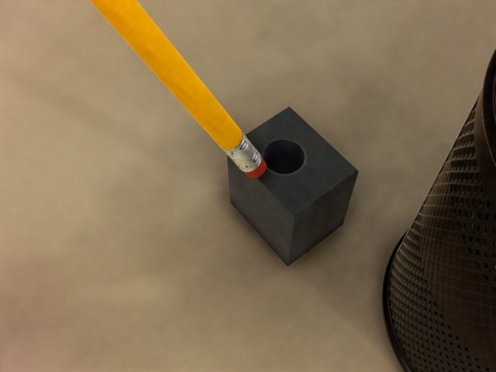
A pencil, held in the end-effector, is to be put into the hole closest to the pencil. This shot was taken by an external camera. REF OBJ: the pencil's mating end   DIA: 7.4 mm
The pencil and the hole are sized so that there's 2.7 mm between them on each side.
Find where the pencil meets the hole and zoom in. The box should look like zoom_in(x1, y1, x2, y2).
zoom_in(180, 90, 350, 260)
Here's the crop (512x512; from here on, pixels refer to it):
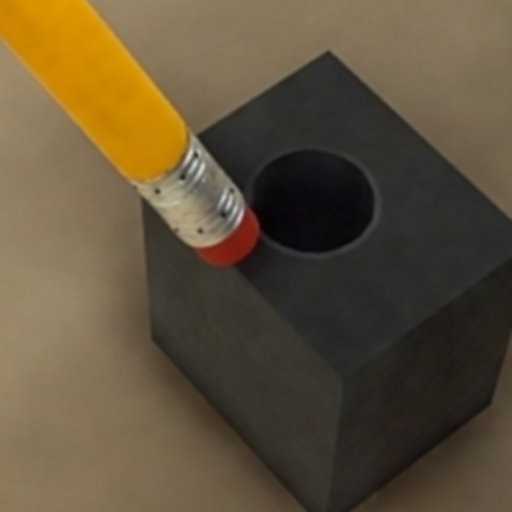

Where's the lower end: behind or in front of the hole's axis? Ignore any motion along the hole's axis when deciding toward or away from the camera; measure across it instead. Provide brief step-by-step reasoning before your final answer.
Lower end at (230, 238), hole at (312, 200)
Gap along the axis ≈ 3.1 mm
Pushed straight in, it lands at (230, 255)
Its miss has a component of 58.8 px toward the viewer
Scale that way ≈ 8.22 px/mm
Offset = 58.8 / 8.22 = 7.2 mm
Answer: in front
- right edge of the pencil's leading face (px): (261, 232)
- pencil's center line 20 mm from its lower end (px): (135, 127)
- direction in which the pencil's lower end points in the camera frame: [0.44, 0.48, 0.76]
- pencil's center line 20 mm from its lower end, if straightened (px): (231, 116)
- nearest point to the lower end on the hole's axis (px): (313, 183)
